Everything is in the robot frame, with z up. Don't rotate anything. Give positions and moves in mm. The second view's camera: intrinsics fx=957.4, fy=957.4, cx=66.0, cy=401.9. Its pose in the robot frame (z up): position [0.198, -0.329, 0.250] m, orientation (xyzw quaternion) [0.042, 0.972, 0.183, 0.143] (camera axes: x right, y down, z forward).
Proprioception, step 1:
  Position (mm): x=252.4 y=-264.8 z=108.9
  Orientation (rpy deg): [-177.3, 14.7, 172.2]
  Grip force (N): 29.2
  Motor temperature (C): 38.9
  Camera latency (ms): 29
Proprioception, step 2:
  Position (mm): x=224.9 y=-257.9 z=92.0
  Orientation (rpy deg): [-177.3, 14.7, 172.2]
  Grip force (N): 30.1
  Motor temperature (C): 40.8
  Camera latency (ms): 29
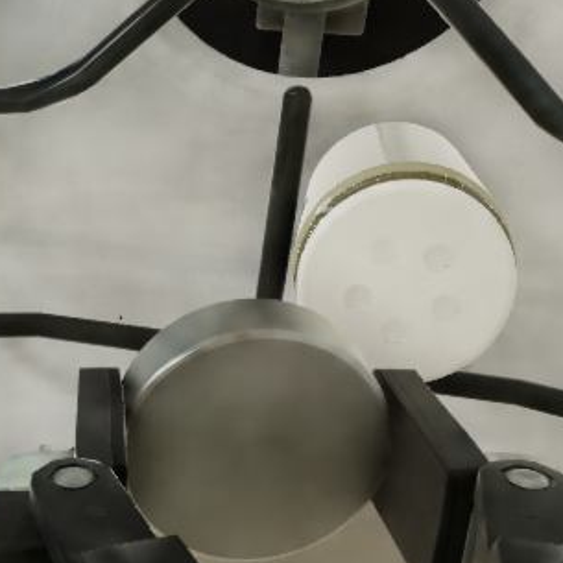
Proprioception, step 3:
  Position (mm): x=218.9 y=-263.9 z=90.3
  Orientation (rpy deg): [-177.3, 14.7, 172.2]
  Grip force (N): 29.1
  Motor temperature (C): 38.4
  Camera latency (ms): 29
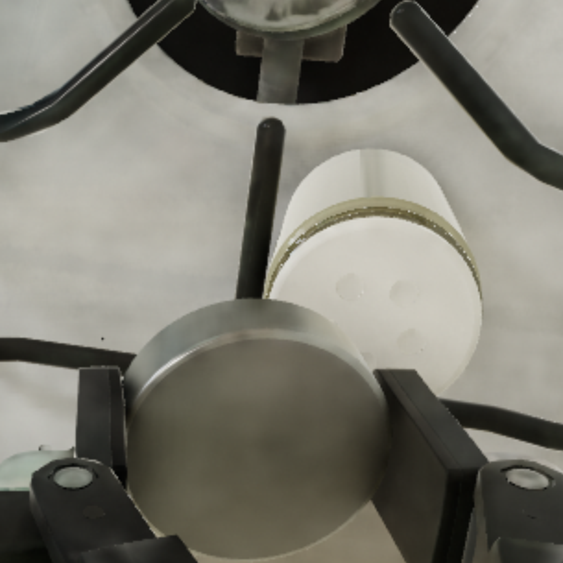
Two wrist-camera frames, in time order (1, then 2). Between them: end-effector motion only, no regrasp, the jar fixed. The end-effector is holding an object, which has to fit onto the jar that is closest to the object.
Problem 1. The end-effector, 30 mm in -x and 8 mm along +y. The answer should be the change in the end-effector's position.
x=-30.0 y=8.0 z=0.0
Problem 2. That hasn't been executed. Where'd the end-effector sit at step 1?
x=252.4 y=-264.8 z=108.9
